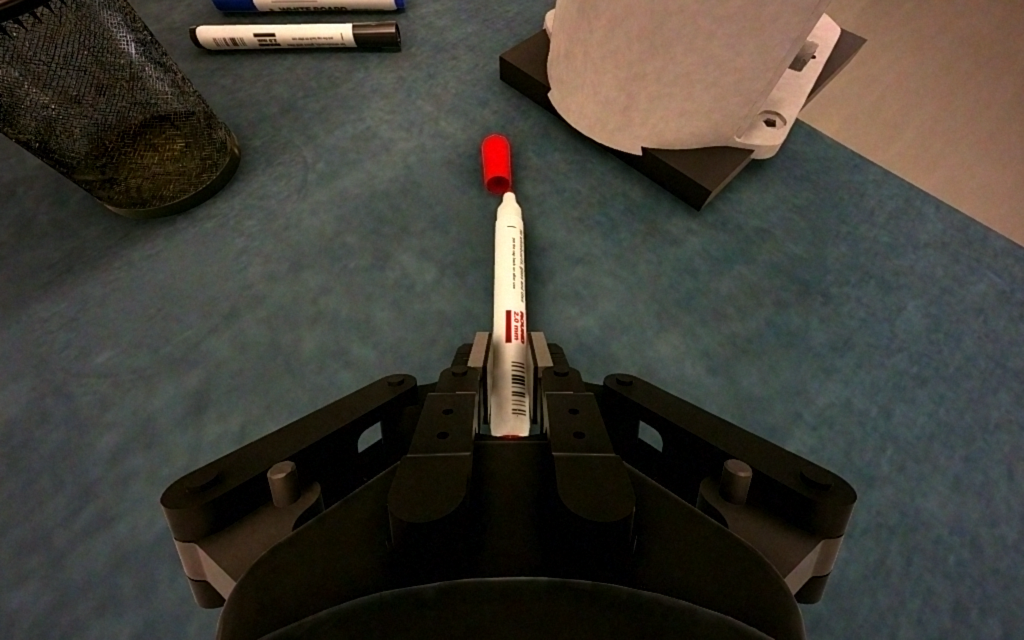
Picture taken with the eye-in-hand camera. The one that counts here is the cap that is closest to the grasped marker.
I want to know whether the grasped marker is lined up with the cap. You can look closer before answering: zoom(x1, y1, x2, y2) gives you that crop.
zoom(470, 120, 590, 240)
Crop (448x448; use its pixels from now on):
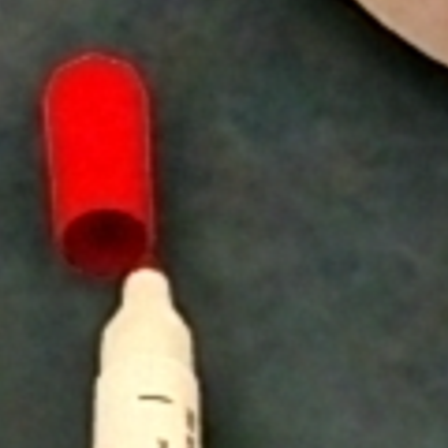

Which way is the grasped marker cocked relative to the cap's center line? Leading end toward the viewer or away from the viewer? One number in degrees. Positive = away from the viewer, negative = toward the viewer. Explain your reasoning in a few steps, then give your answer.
If it were straight, the grasped marker would be seen about 46° from end-on
It's seen about 43° from end-on
Its tail end leans 46 - 43 = 3° toward the viewer, so its leading end points away from the viewer
=> 3

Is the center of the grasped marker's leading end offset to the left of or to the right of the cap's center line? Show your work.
Leading end at [146, 257], cap at [105, 241]
Gap along the axis ≈ 11.2 mm
Pushed straight in, it lands at [141, 202]
Its miss has a component of 39.3 px to the right
Scale that way ≈ 6.4 px/mm
Offset = 39.3 / 6.4 = 6.1 mm
=> right

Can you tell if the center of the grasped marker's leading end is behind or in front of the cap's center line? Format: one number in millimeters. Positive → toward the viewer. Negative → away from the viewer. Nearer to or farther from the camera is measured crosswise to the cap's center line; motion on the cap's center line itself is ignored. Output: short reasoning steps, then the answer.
Leading end at [146, 257], cap at [105, 241]
Gap along the axis ≈ 11.2 mm
Pushed straight in, it lands at [141, 202]
Its miss has a component of 36.6 px toward the viewer
Scale that way ≈ 4.83 px/mm
Offset = 36.6 / 4.83 = 7.6 mm
=> 7.6

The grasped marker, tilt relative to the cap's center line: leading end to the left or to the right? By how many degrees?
3 degrees right

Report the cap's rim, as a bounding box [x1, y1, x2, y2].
[63, 209, 147, 272]

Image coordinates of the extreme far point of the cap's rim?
[108, 272]

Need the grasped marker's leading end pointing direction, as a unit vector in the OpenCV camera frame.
[-0.01, -0.88, 0.47]

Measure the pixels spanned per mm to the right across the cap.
6.3
